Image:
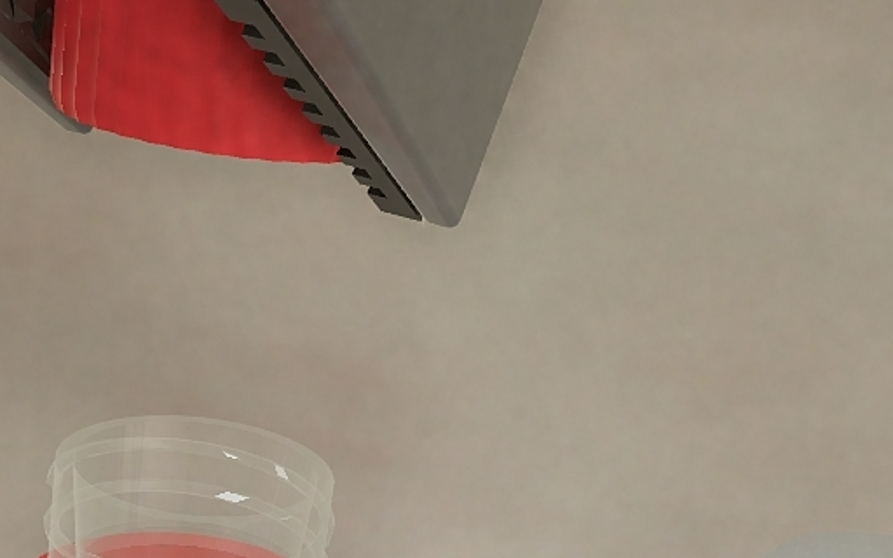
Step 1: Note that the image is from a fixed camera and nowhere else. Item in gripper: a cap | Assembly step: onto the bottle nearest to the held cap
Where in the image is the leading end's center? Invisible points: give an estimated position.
x=225, y=123
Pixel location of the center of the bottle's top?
x=197, y=465
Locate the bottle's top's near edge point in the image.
x=191, y=523
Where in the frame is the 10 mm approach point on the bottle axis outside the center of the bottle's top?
x=208, y=363
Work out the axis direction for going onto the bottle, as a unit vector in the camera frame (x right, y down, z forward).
[-0.16, 0.92, 0.35]
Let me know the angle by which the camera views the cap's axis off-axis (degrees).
80°
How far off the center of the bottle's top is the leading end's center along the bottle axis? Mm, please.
30 mm
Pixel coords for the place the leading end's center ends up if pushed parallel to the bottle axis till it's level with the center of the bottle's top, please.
x=192, y=440
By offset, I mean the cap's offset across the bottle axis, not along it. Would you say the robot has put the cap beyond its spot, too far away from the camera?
Yes
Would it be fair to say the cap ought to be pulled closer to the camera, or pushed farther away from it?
pulled
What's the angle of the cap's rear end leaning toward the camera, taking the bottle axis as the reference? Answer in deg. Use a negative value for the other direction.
-1
